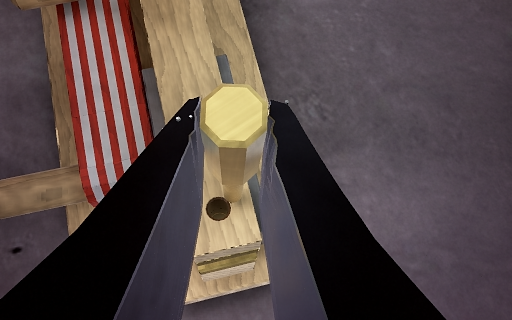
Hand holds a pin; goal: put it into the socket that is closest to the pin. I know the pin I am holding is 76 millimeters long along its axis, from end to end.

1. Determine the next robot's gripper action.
Swing the pin's back end 6.0° away from the viewer, pivoting on its leading end. Shift the pin 4.7 mm to the left and 4.4 mm toward the viewer. Then slide it straight in.
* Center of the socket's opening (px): x=218, y=208
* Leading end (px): x=232, y=193
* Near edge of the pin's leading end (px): x=233, y=203
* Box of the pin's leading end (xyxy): [223, 184, 242, 203]
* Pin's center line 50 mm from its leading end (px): x=233, y=152
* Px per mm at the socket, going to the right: 3.2
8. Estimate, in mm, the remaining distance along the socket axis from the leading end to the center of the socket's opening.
Unclear when looking along the axis: roughly 0 to 11 mm. A side view would settle it.
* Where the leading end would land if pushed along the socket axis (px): x=232, y=194
